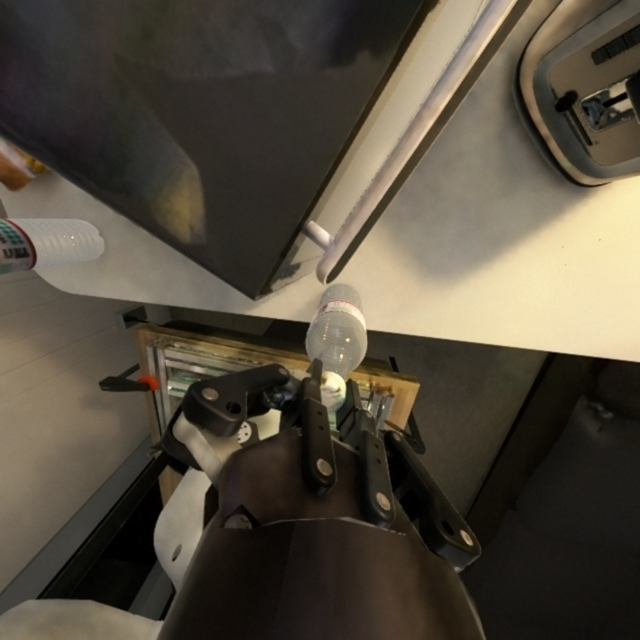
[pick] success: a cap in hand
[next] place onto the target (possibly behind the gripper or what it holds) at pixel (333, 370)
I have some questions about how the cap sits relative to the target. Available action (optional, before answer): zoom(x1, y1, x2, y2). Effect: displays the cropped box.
zoom(280, 330, 380, 430)
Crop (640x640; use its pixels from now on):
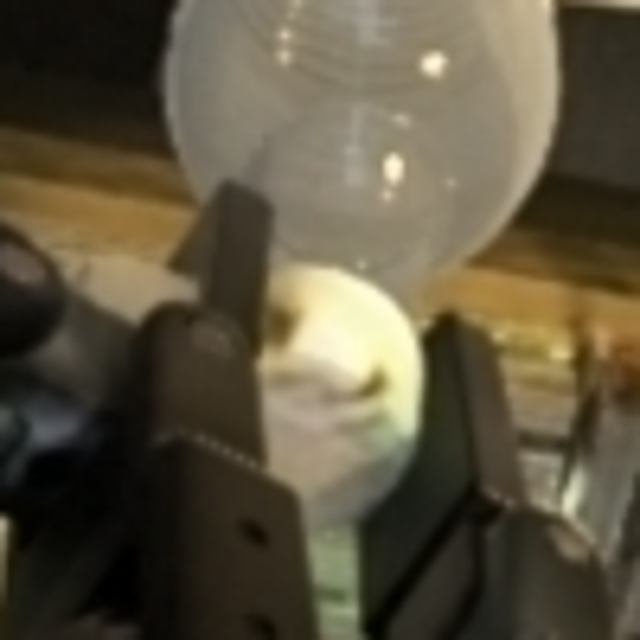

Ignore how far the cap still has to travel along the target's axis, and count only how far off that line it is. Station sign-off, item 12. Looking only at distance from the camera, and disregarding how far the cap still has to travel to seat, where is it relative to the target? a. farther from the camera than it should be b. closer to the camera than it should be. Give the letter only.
b

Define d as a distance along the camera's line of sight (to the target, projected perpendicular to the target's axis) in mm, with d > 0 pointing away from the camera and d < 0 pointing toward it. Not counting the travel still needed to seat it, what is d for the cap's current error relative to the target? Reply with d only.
-2.1

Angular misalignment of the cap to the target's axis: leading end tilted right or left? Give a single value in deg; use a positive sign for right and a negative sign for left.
0.7

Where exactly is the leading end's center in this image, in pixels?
(303, 364)

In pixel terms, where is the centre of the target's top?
(340, 256)

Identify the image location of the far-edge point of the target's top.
(330, 331)

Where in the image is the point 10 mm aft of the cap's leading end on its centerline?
(294, 419)

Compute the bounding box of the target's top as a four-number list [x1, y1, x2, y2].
[250, 178, 431, 331]

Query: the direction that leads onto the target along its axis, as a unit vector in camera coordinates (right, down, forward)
[0.12, -0.38, 0.92]

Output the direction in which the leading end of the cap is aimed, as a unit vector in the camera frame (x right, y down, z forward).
[0.13, -0.36, 0.92]

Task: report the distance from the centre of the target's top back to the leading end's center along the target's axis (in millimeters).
26.0 mm

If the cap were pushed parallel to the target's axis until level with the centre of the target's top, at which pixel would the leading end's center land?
(321, 239)
